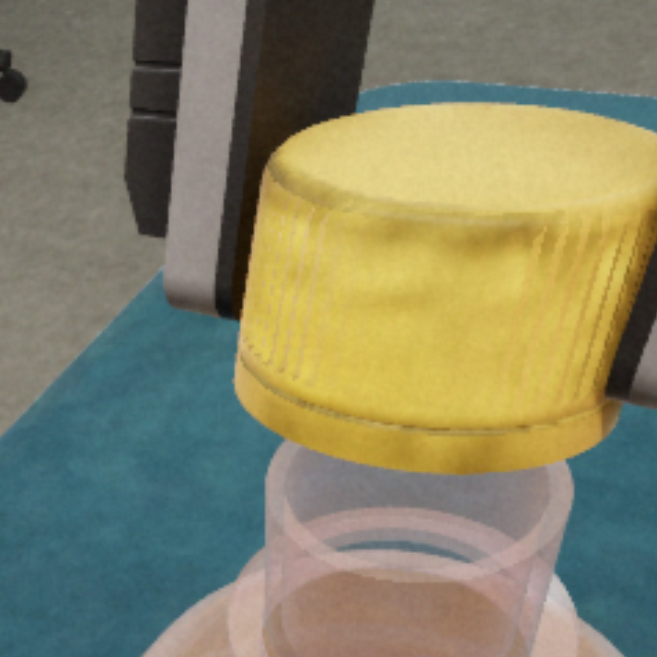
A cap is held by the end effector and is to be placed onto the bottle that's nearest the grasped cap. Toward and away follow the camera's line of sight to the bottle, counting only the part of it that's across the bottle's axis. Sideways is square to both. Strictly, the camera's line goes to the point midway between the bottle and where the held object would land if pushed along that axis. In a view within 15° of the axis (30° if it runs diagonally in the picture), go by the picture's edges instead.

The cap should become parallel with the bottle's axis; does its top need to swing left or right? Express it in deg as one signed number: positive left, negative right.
4
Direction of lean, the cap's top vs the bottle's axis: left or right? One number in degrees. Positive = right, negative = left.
4
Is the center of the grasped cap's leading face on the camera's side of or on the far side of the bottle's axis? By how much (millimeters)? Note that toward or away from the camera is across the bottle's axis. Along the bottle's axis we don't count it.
3 mm to the far side
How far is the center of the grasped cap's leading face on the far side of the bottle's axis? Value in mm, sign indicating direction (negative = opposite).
3
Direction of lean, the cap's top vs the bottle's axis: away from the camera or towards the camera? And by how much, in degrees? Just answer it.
14° away
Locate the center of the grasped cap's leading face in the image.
[416, 385]
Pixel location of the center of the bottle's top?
[412, 481]
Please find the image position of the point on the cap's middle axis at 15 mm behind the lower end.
[454, 217]
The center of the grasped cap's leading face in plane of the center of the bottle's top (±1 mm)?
No
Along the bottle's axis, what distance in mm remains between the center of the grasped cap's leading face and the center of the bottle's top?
9 mm
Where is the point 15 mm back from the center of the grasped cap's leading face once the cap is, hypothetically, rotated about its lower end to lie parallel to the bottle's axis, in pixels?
[437, 237]
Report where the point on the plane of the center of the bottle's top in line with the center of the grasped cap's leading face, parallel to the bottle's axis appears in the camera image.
[406, 458]
